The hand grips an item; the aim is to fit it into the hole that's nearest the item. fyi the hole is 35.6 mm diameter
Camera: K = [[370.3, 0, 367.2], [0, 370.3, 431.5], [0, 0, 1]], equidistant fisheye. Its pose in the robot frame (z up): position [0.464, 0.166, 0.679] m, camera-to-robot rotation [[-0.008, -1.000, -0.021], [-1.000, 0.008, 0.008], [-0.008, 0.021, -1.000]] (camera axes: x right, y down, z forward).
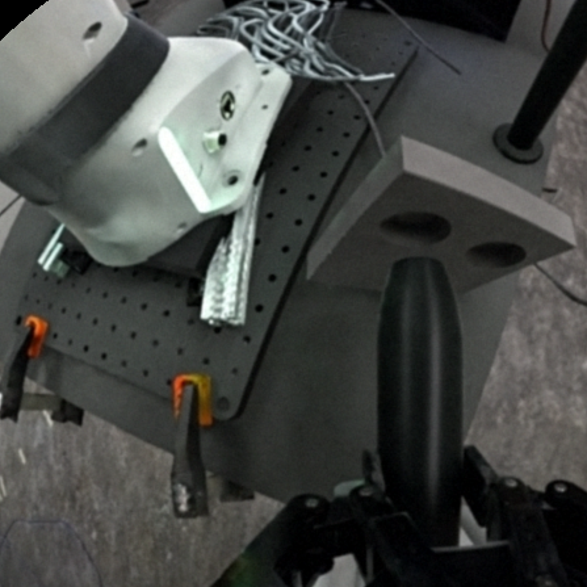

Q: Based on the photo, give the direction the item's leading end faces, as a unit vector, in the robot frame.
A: [1.00, 0.00, 0.07]

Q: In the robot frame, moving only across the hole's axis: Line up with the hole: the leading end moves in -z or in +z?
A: -z

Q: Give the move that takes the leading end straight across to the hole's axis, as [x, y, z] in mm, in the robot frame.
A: [0.0, 0.2, -2.5]

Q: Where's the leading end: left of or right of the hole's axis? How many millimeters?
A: 1 mm right

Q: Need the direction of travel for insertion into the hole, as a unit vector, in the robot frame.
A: [1.00, 0.00, 0.00]

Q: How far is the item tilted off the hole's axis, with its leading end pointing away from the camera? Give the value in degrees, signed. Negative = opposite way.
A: -4
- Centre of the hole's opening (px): x=414, y=230
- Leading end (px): x=417, y=264
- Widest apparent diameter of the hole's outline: 74 px
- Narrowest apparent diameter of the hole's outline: 35 px
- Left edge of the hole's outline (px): x=377, y=232
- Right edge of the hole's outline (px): x=451, y=229
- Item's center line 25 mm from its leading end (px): x=419, y=315
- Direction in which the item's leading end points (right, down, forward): [-0.01, -1.00, -0.09]

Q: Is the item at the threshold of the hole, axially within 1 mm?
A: No
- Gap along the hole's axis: 20 mm
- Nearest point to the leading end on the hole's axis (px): x=416, y=266
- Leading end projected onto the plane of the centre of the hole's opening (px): x=415, y=227
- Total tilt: 4°
